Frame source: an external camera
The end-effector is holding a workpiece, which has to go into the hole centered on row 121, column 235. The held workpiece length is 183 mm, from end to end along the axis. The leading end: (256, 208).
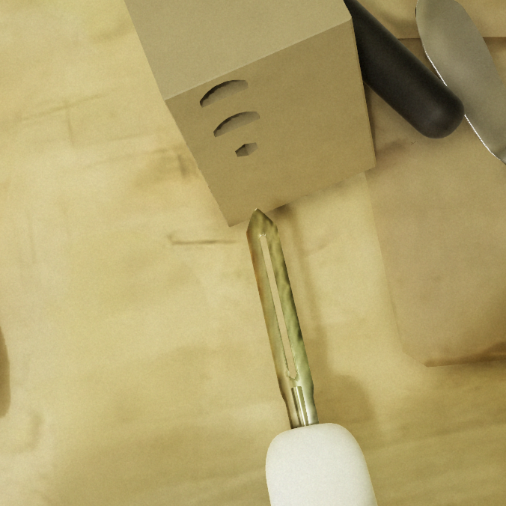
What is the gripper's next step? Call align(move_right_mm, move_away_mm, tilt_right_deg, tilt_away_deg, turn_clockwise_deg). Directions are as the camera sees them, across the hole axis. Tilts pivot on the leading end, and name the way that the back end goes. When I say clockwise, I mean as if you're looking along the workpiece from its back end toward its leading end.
align(4.4, -6.9, 9, -2, 0)

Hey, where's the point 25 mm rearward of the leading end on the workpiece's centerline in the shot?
(272, 283)

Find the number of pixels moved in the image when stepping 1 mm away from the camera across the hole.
1.6

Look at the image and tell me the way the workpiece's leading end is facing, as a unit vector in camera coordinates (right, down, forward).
[-0.16, -0.91, 0.39]

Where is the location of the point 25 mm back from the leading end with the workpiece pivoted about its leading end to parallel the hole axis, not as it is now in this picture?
(285, 278)

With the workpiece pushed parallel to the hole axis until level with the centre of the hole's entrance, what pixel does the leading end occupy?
(226, 137)
